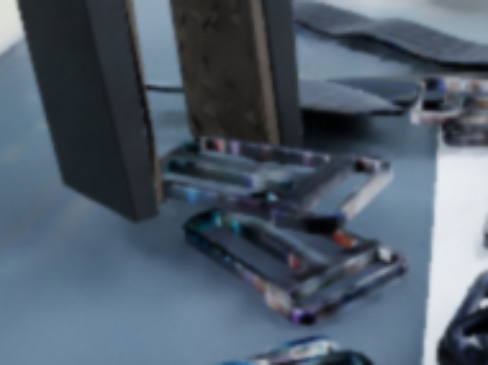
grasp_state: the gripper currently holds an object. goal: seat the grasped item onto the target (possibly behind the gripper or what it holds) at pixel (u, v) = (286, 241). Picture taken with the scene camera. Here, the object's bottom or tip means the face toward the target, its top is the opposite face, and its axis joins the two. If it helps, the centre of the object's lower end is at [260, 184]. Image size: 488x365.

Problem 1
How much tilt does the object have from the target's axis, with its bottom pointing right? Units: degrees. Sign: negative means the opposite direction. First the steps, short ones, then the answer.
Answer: Bottom at [260, 184]
10 mm back along its center line: [254, 122]
If it were straight, that would be at [255, 122]
The difference has a component of 0.9 px left
At about 6.81 px/mm, that's 0.9 / 6.81 = 0.1 mm
Its top leans asin(0.1 / 10) = 1° that way, so its bottom points right
Answer: 1
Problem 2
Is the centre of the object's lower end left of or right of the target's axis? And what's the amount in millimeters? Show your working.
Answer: Bottom at [260, 184], target at [286, 241]
Gap along the axis ≈ 10.4 mm
Pushed straight on, it lands at [264, 243]
Its miss has a component of 21.6 px left
Scale that way ≈ 6.42 px/mm
Offset = 21.6 / 6.42 = 3.4 mm
Answer: left, 3.4 mm
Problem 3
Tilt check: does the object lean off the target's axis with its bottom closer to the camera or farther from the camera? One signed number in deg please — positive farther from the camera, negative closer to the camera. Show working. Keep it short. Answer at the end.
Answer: If it were straight, the object would be seen about 64° from end-on
It's seen about 65° from end-on
Its top leans 65 - 64 = 1° farther from the camera, so its bottom points closer to the camera
Answer: -1
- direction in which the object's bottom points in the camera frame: [0.12, 0.94, 0.32]
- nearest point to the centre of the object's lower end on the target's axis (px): [282, 182]
